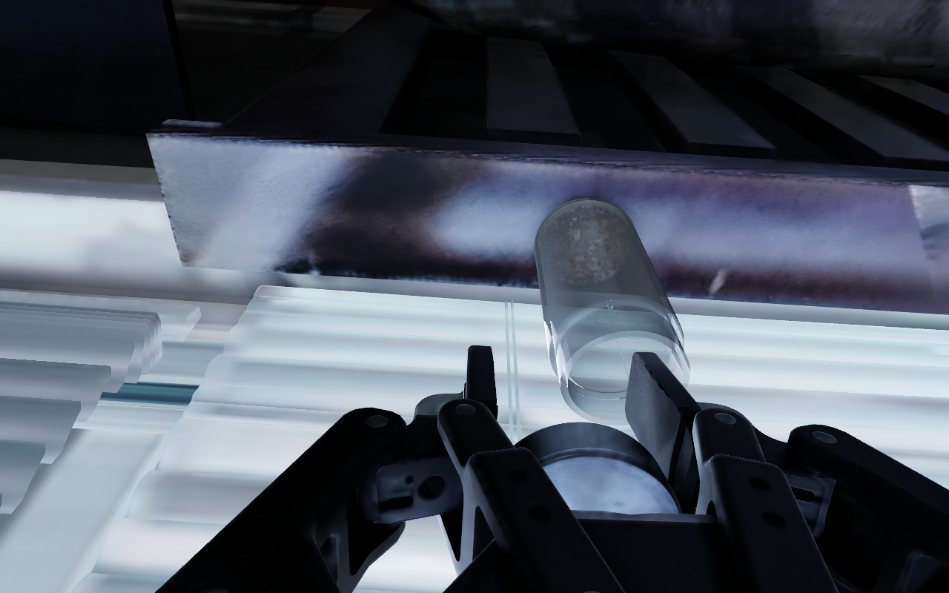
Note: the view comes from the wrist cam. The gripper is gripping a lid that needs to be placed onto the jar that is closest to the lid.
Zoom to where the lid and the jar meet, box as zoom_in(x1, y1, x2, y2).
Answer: zoom_in(400, 193, 800, 593)
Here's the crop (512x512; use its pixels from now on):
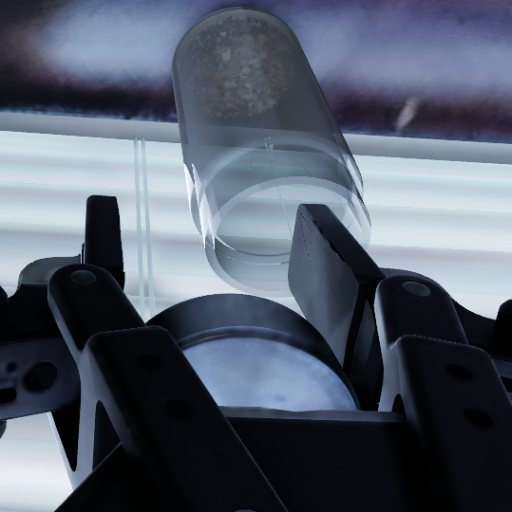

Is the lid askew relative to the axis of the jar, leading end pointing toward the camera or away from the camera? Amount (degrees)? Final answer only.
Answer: away, 19 degrees

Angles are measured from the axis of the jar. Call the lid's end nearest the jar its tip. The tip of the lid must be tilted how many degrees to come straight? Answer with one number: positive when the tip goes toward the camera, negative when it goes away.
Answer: +19°

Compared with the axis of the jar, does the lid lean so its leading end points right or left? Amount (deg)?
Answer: left, 6 degrees

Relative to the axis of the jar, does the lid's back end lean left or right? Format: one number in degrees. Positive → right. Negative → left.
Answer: 6

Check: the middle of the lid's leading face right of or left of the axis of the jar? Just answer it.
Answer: left

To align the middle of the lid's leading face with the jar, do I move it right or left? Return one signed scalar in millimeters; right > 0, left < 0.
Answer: 19.8

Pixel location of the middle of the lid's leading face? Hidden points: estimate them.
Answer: (223,397)

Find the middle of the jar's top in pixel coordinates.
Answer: (287,241)

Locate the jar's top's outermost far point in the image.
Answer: (296,296)

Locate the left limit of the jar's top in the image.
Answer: (205,255)

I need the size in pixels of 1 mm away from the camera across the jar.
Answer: 3.1

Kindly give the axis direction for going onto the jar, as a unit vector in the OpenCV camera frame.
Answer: [0.02, -0.56, 0.83]

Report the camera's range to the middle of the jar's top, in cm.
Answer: 17.4 cm

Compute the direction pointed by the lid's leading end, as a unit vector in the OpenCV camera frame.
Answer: [0.00, -0.25, 0.97]

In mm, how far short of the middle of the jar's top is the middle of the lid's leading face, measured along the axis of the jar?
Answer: 40.0 mm

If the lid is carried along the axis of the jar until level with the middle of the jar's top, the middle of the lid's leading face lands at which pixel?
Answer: (202,251)

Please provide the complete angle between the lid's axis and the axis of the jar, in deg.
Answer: 20 degrees
